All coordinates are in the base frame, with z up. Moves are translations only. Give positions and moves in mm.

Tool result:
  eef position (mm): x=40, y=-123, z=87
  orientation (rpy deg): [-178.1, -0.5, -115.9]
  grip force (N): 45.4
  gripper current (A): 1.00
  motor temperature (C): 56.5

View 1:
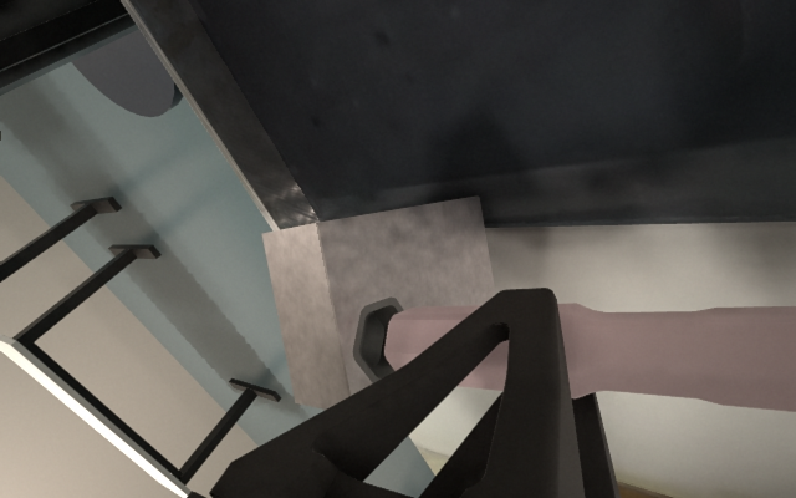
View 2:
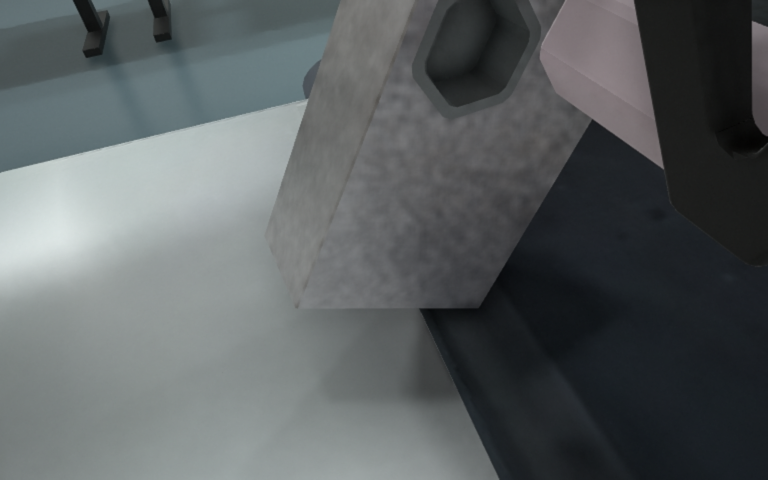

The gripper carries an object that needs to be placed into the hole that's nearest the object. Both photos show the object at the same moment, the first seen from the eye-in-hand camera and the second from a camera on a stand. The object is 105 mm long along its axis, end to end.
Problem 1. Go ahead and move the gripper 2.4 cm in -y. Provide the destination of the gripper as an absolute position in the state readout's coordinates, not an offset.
x=40, y=-147, z=87
